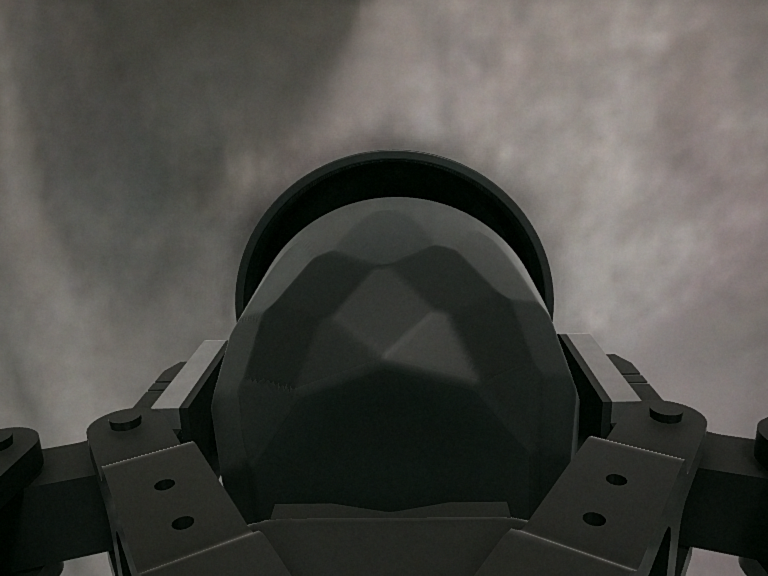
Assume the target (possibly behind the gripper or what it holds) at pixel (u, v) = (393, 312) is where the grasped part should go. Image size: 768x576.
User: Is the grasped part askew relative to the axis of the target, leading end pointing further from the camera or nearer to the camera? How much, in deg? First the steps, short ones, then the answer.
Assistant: Leading end at [396, 341]
50 mm back along its center line: [394, 442]
If it were straight, that would be at [396, 435]
The difference has a component of 7.2 px further from the camera
At about 4.8 px/mm, that's 7.2 / 4.8 = 1.5 mm
Its tail end leans asin(1.5 / 50) = 2° that way, so its leading end points nearer to the camera
Answer: nearer, 2°
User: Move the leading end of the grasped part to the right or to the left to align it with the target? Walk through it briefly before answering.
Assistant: Leading end at [396, 341], target at [393, 312]
Gap along the axis ≈ 2.0 mm
Pushed straight in, it lands at [396, 338]
Its miss has a component of 3.4 px to the right
Scale that way ≈ 3.83 px/mm
Offset = 3.4 / 3.83 = 0.9 mm
Answer: left
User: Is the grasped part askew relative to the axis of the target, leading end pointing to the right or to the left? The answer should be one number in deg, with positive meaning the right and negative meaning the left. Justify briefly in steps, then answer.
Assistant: Leading end at [396, 341]
50 mm back along its center line: [394, 442]
If it were straight, that would be at [396, 435]
The difference has a component of 1.4 px to the left
At about 5.34 px/mm, that's 1.4 / 5.34 = 0.3 mm
Its tail end leans asin(0.3 / 50) = 0° that way
Answer: 0
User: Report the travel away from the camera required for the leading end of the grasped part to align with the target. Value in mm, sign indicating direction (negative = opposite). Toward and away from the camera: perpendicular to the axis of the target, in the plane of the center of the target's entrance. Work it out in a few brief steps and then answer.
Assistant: Leading end at [396, 341], target at [393, 312]
Gap along the axis ≈ 2.0 mm
Pushed straight in, it lands at [396, 338]
Its miss has a component of 26.3 px further from the camera
Scale that way ≈ 3.62 px/mm
Offset = 26.3 / 3.62 = 7.3 mm
Answer: -7.3
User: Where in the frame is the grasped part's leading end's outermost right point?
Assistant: [542, 343]
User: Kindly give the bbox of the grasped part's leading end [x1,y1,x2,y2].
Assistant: [251, 197, 541, 467]
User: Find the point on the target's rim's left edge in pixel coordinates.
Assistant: [242, 310]
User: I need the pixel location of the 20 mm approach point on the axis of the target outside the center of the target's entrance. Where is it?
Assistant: [393, 339]
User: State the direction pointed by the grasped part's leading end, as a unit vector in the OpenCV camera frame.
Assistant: [0.03, -0.30, 0.95]
